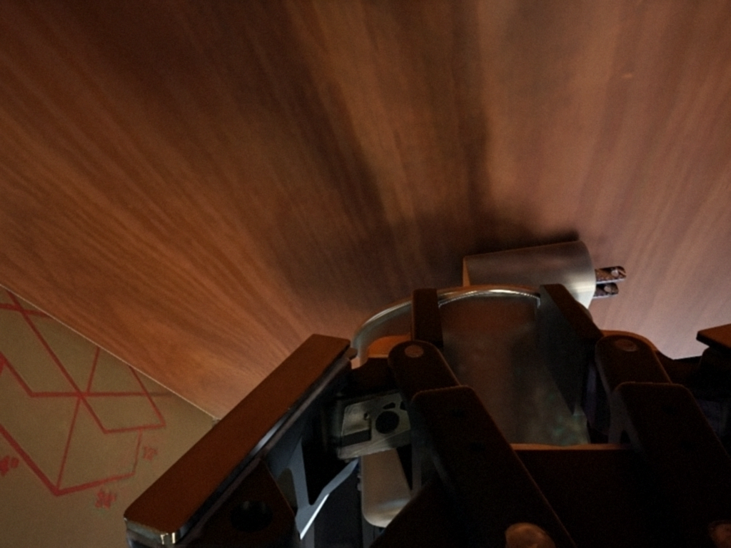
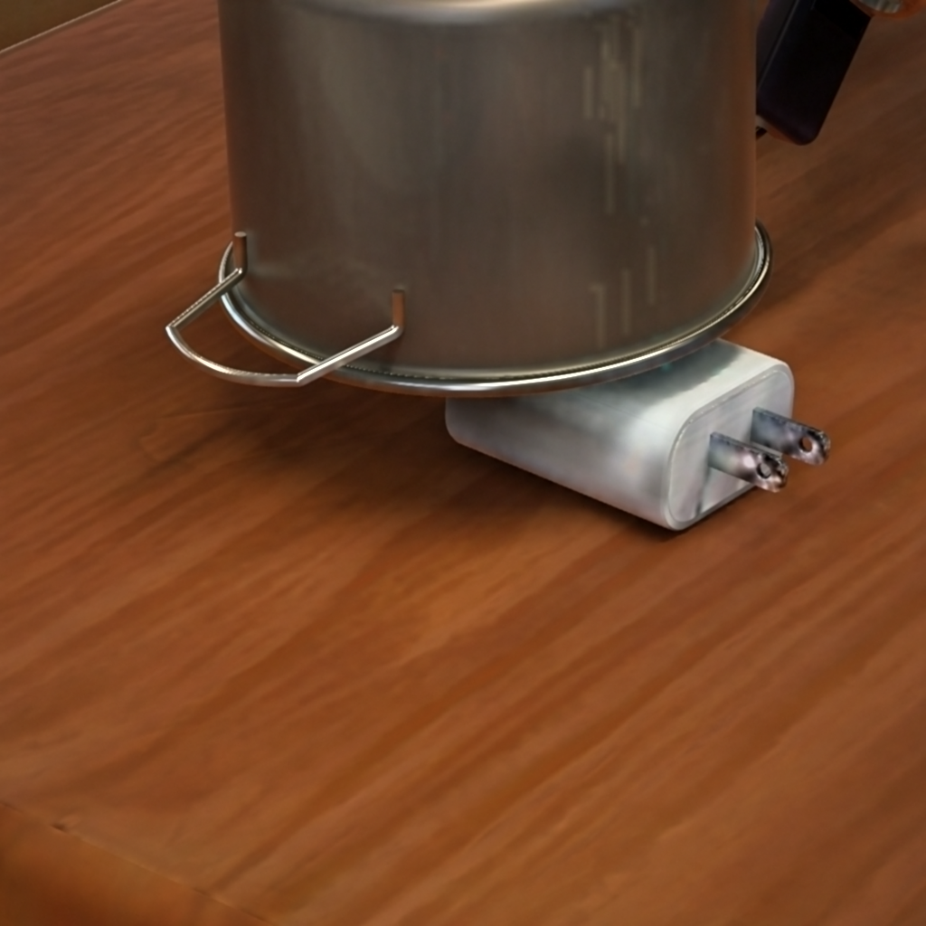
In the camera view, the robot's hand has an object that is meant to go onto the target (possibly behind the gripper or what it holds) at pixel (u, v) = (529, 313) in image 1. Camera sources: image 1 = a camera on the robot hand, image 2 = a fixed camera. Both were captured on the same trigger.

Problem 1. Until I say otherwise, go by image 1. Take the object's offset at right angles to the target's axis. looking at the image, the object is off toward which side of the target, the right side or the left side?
the left side
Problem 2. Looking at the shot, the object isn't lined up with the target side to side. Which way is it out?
Left
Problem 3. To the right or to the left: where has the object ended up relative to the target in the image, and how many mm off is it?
To the left, 26.2 mm
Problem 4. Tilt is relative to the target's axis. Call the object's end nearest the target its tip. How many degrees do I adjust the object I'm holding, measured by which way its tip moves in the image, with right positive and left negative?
-4°
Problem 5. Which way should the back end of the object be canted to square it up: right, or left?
It should be canted right.
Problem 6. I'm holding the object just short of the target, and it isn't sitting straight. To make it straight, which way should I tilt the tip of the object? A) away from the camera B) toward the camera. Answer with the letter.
A
